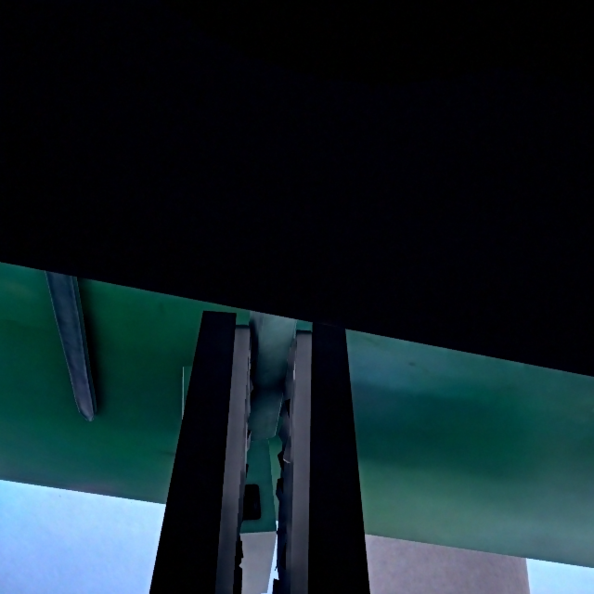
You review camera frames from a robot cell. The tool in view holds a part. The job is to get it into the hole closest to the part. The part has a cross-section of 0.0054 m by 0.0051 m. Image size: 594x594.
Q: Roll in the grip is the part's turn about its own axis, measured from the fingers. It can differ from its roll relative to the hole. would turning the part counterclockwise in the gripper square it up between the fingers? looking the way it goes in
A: no
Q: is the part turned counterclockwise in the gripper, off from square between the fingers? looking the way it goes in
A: yes
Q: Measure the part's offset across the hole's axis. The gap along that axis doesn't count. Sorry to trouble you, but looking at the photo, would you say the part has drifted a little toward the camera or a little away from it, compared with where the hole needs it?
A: toward
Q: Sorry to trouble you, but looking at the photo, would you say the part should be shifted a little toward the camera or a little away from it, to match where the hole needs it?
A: away
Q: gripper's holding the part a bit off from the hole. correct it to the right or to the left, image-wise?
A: to the left
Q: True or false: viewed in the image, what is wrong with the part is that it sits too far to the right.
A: True
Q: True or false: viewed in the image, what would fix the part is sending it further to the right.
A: False
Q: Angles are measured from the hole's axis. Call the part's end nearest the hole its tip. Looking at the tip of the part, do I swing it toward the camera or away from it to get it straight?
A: Toward
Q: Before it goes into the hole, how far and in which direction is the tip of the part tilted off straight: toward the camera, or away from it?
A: 4.1° away from the camera
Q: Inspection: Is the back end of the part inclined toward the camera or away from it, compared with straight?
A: The back end is inclined 4.1° toward the camera.
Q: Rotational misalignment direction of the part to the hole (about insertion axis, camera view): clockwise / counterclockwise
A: counterclockwise
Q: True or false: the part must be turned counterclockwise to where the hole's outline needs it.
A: False
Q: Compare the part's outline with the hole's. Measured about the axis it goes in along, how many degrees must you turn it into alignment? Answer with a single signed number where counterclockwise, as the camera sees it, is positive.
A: -9.4 degrees
